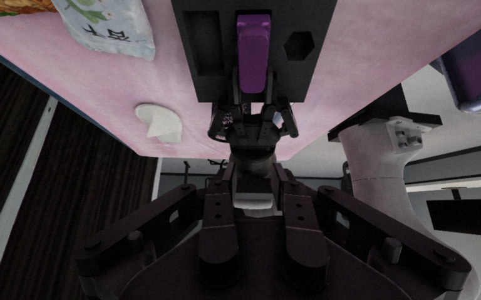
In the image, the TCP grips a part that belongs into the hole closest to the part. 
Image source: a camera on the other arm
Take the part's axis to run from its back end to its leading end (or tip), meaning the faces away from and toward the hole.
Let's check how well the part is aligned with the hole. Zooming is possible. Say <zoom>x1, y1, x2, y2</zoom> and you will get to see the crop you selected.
<zoom>190, 0, 310, 120</zoom>
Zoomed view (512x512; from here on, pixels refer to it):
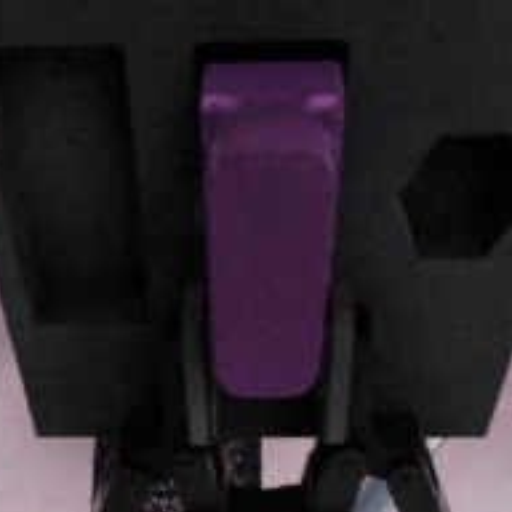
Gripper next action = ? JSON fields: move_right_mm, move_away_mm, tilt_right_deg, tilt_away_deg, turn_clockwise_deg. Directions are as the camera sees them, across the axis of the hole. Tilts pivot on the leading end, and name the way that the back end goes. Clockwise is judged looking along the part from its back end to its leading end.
{"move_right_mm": -0.9, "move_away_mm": -1.3, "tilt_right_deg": 1, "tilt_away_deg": 2, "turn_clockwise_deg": 1}
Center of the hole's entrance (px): [265, 202]
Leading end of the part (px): [269, 210]
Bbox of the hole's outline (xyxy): [189, 39, 350, 324]
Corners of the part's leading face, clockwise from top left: [203, 63], [341, 60], [320, 325], [213, 326]
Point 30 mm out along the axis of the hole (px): [266, 269]
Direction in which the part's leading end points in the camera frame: [0.04, -0.81, 0.59]
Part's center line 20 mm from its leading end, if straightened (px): [269, 254]
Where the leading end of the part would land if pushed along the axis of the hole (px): [269, 207]
